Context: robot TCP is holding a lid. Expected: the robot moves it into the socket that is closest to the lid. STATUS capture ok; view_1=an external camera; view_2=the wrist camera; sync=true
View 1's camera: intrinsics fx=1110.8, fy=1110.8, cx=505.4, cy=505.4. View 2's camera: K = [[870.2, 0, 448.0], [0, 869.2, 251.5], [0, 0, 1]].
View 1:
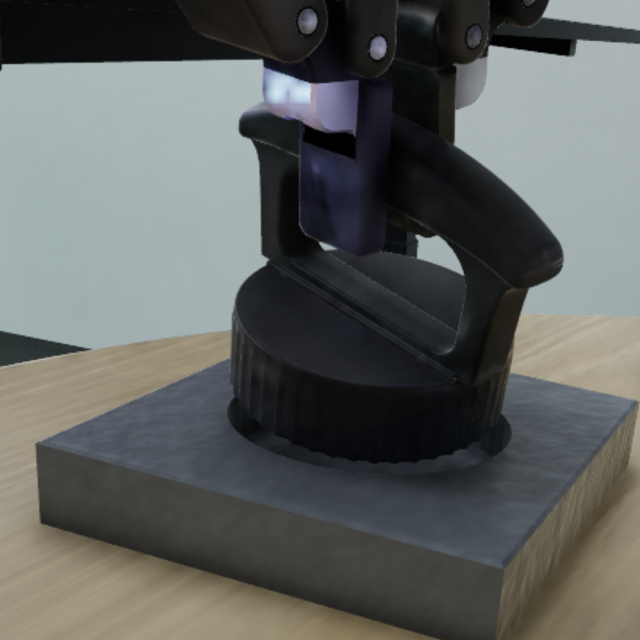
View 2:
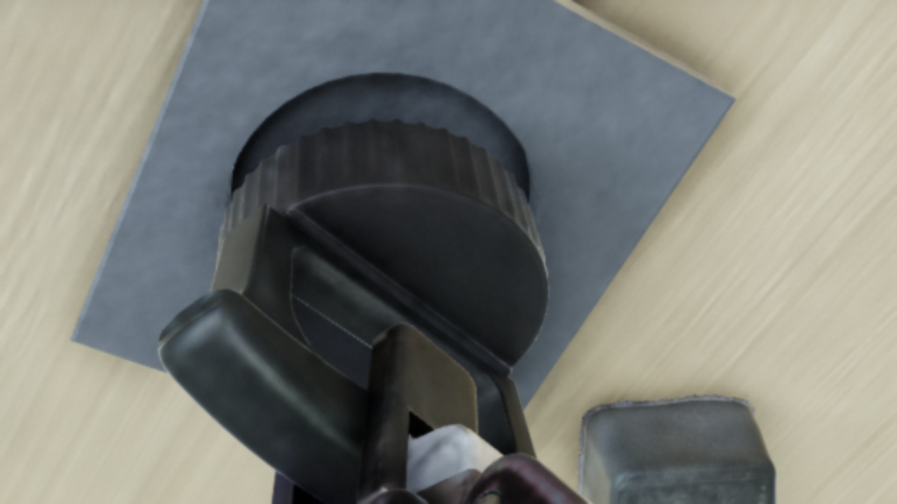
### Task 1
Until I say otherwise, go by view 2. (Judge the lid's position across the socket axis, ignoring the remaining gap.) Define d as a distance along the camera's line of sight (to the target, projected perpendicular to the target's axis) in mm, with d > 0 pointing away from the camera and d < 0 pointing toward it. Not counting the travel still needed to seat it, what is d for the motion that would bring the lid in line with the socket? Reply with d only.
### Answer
-1
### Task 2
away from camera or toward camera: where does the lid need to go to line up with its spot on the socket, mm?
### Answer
toward camera, 1 mm
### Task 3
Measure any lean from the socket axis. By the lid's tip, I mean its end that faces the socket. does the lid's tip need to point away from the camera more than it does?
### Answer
yes
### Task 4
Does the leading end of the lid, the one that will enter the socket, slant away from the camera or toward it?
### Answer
toward
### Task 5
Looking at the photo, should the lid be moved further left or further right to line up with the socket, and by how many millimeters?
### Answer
Further right, 1 mm
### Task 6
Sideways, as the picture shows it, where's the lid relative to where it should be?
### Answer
Too far left
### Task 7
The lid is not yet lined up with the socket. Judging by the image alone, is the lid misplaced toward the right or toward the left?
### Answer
Toward the left
